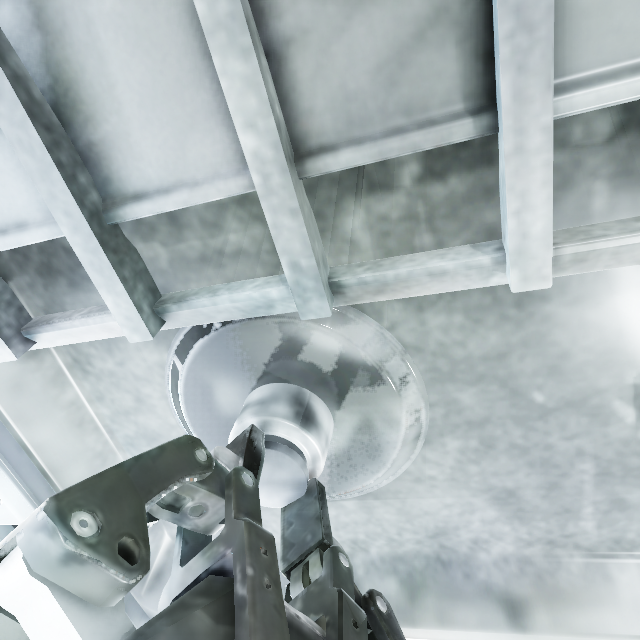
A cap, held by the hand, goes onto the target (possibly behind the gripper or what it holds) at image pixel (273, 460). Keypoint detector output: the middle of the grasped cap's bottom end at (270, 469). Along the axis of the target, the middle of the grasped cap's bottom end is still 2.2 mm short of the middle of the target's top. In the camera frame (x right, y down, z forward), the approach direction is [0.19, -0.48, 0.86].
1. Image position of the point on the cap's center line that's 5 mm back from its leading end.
(267, 478)
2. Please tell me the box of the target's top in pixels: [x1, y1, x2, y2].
[237, 432, 309, 485]
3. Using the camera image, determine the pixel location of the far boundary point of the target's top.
(265, 482)
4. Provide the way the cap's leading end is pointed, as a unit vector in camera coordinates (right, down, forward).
[0.14, -0.43, 0.89]
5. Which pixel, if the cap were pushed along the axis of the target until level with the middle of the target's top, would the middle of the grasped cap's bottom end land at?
(272, 466)
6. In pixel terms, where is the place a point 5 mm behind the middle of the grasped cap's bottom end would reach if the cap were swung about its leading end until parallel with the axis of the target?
(267, 479)
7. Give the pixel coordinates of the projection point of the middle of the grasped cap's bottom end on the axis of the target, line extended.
(271, 463)
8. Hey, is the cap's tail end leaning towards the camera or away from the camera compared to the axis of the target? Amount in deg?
4 degrees towards
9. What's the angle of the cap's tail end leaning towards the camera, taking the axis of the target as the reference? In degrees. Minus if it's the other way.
4
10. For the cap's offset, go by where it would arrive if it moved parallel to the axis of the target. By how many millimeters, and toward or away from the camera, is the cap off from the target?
4.0 mm away from the camera.
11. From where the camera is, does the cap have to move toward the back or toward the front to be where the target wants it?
front
